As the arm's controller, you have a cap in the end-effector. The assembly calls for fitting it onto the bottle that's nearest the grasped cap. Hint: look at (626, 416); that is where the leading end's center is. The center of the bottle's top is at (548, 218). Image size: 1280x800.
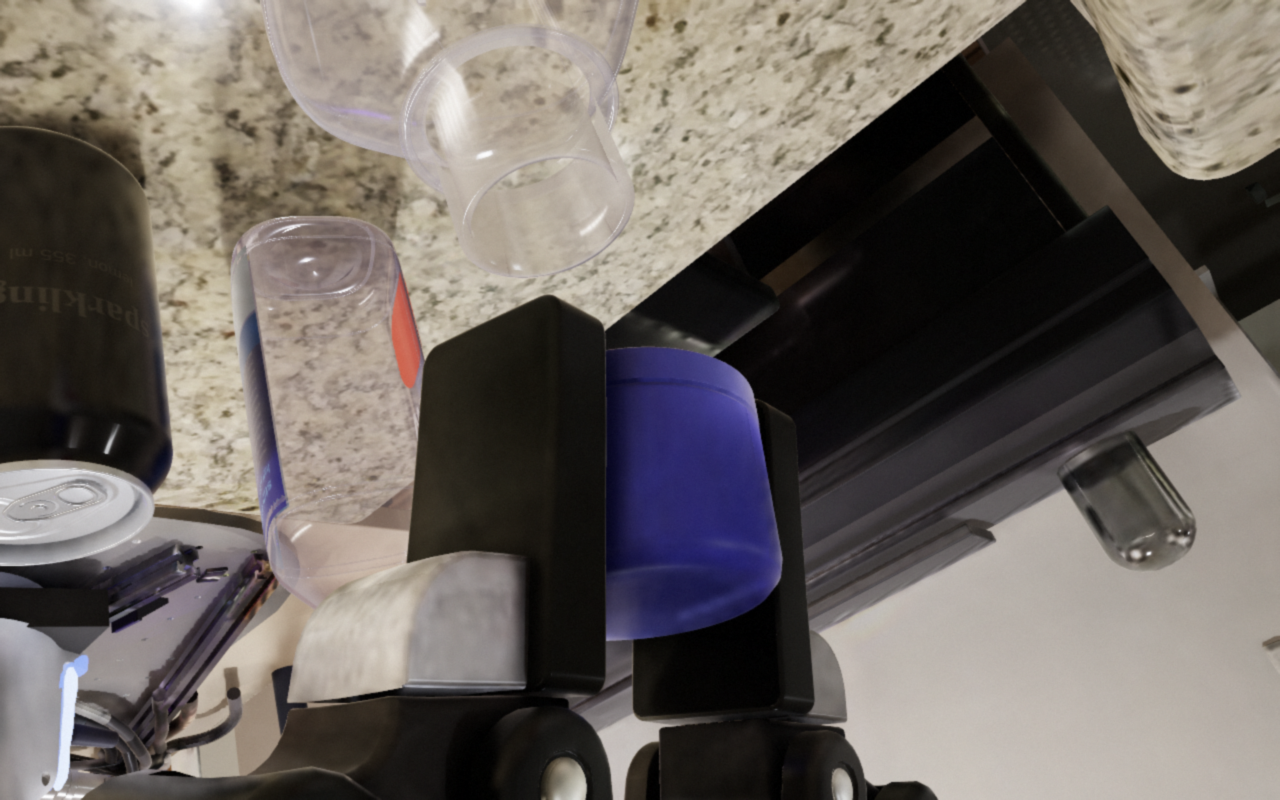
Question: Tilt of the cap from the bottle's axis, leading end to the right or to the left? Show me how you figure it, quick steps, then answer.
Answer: Leading end at (626, 416)
20 mm back along its center line: (644, 577)
If it were straight, that would be at (683, 569)
The difference has a component of 38.6 px to the left
At about 9.2 px/mm, that's 38.6 / 9.2 = 4.2 mm
Its tail end leans asin(4.2 / 20) = 12° that way, so its leading end points to the right
So: right
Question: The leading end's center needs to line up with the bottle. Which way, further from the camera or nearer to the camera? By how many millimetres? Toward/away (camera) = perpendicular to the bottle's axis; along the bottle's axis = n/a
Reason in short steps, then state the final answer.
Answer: Leading end at (626, 416), bottle at (548, 218)
Gap along the axis ≈ 33.6 mm
Pushed straight on, it lands at (549, 210)
Its miss has a component of 7.2 px nearer to the camera
Scale that way ≈ 4.84 px/mm
Offset = 7.2 / 4.84 = 1.5 mm
So: 1.5 mm further
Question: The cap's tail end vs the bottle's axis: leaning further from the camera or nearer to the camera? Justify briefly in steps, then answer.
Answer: If it were straight, the cap would be seen about 63° from end-on
It's seen about 61° from end-on
Its tail end leans 63 - 61 = 2° nearer to the camera, so its leading end points further from the camera
So: nearer
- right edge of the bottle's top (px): (634, 186)
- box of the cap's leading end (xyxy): [496, 344, 753, 472]
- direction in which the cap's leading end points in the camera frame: [-0.11, -0.86, 0.49]
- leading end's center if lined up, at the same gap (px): (623, 423)
